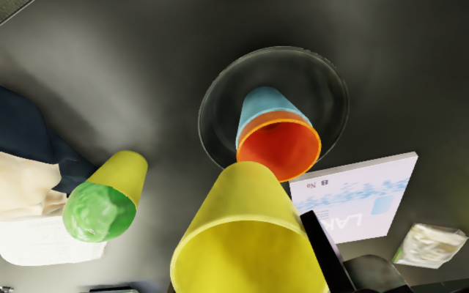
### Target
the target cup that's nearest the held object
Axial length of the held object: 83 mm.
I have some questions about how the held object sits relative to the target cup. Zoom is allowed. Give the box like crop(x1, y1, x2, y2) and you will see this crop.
crop(120, 53, 360, 293)
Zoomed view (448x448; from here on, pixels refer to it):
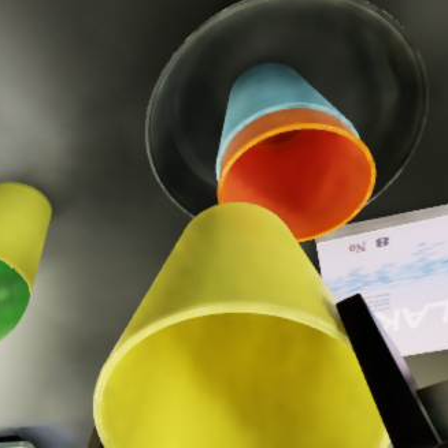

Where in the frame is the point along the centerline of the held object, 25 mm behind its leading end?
[237, 285]

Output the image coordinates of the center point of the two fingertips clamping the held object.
[234, 356]

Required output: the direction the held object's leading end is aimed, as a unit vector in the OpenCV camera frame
[0.05, -0.34, 0.94]

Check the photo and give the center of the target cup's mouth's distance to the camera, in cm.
18.3 cm

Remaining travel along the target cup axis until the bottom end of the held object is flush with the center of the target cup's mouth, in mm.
23 mm

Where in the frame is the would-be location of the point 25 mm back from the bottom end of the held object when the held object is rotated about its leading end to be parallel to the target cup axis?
[240, 299]

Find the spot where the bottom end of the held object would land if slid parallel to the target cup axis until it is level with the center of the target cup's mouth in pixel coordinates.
[233, 219]

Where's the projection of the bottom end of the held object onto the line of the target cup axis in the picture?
[305, 225]

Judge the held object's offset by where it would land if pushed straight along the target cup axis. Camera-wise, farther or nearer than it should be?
Farther

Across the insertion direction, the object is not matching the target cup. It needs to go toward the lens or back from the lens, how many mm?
Toward the lens, 11 mm.

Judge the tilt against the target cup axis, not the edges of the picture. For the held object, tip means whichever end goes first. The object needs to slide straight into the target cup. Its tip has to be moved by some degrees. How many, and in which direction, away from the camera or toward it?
19 degrees, toward the camera.

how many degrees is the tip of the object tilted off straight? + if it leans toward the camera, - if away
-19°
